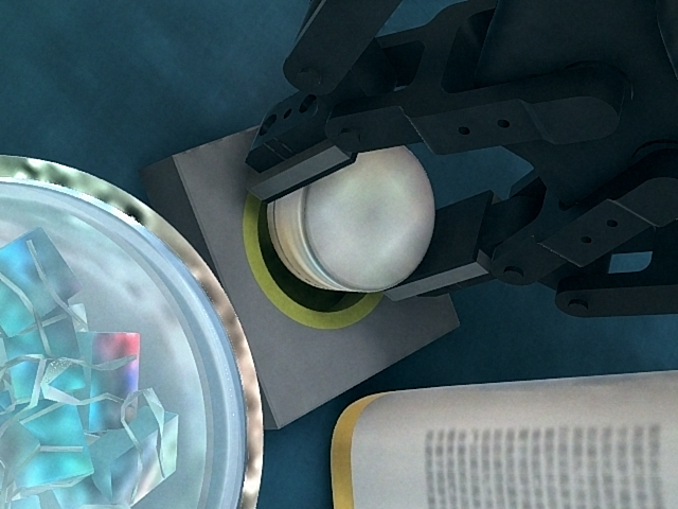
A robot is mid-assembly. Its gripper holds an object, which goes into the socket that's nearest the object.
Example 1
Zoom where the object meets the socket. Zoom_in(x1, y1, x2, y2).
zoom_in(150, 20, 480, 350)
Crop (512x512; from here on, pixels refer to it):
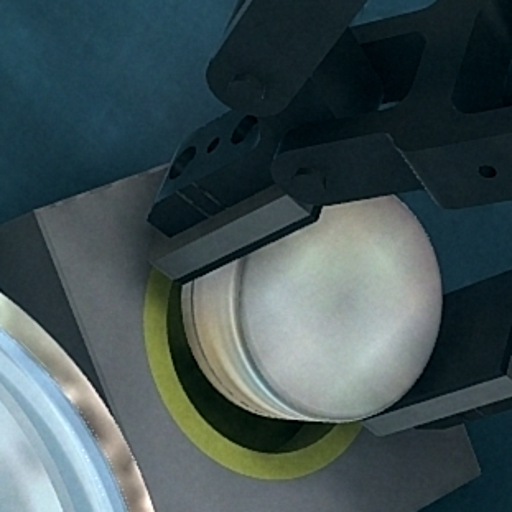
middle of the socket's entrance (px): [268, 333]
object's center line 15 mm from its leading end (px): [333, 299]
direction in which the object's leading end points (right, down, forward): [-0.52, -0.03, 0.86]
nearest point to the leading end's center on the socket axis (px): [284, 329]
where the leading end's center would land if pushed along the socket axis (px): [270, 304]
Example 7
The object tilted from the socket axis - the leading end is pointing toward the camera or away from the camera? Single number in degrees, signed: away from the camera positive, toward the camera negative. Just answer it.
+7.8
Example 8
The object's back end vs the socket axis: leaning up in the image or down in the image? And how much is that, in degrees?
down, 8.0°
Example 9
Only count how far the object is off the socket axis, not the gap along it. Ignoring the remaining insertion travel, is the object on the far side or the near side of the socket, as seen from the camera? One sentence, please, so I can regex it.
It is on the far side.
